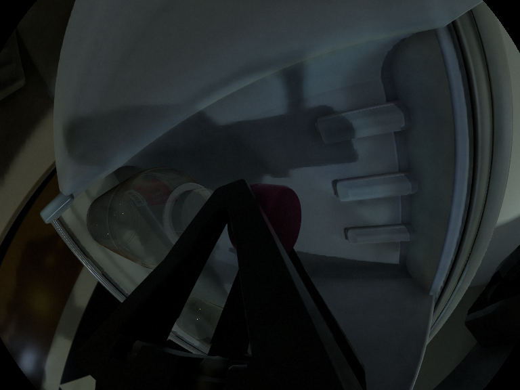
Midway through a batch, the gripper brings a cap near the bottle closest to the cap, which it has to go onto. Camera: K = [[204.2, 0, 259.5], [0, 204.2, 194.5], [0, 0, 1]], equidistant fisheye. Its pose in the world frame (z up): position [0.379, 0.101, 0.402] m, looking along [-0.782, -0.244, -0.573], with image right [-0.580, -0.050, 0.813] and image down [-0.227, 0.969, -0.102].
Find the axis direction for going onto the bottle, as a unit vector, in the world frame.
[0.00, 0.00, -1.00]
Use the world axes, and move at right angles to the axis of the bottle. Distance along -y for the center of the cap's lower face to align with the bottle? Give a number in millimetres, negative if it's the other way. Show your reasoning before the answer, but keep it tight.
Move toward the bottom of the picture ≈ -1.9 mm, along [-0.17, 0.99, 0.00]
Move to the far side ≈ -13.1 mm, along [-0.99, -0.17, 0.00]
y: -1.9 × 0.99 + -13.1 × -0.17 = 0.3 mm
So: -0.3
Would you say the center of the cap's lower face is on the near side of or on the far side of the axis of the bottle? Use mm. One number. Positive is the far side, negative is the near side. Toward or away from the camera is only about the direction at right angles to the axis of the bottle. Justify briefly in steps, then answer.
Leading end at [252, 219], bottle at [206, 216]
Gap along the axis ≈ 15.3 mm
Pushed straight on, it lands at [227, 220]
Its miss has a component of 21.2 px to the far side
Scale that way ≈ 1.61 px/mm
Offset = 21.2 / 1.61 = 13.2 mm
So: 13.2
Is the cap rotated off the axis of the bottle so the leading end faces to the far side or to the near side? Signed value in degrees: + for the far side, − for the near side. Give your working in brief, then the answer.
Leading end at [252, 219]
10 mm back along its center line: [272, 222]
If it were straight, that would be at [272, 218]
The difference has a component of 0.4 px to the near side
At about 1.33 px/mm, that's 0.4 / 1.33 = 0.3 mm
Its rear end leans asin(0.3 / 10) = 2° that way, so its leading end points to the far side
So: 2
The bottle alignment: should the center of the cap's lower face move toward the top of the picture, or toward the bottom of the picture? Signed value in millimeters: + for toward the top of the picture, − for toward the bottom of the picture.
1.9
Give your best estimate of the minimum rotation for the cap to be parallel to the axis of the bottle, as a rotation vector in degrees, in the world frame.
[11, 0, 0]
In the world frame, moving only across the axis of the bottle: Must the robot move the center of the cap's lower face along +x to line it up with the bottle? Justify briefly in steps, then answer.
Move toward the bottom of the picture ≈ -1.9 mm, along [-0.17, 0.99, 0.00]
Move to the far side ≈ -13.1 mm, along [-0.99, -0.17, 0.00]
x: -1.9 × -0.17 + -13.1 × -0.99 = 13.3 mm
So: Yes
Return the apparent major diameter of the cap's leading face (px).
72 px
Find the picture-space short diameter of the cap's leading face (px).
45 px
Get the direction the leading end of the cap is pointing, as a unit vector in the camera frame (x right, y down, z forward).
[-0.79, -0.08, 0.61]
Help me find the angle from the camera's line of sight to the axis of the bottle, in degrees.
39 deg
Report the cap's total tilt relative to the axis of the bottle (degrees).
11 deg
